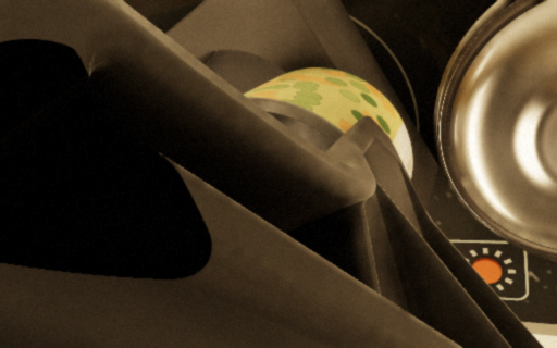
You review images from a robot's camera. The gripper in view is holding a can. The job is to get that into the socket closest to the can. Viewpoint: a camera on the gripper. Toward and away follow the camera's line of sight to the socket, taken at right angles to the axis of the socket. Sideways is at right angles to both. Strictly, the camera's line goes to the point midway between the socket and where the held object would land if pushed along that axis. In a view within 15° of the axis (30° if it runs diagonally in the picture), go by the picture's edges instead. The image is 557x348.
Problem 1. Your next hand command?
Swing the can's rear end 5° away from the camera, pivoting on its leading end. Move the can 25.4 mm up in the image and 21.1 mm away from the camera. Then slide it straight in.
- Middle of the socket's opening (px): [238, 139]
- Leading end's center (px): [319, 159]
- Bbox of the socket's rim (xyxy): [161, 49, 323, 218]
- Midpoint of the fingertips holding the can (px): [267, 179]
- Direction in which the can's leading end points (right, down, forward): [0.34, -0.33, 0.88]
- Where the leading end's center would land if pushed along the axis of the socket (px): [322, 155]
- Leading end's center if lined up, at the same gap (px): [233, 143]
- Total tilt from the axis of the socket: 6°
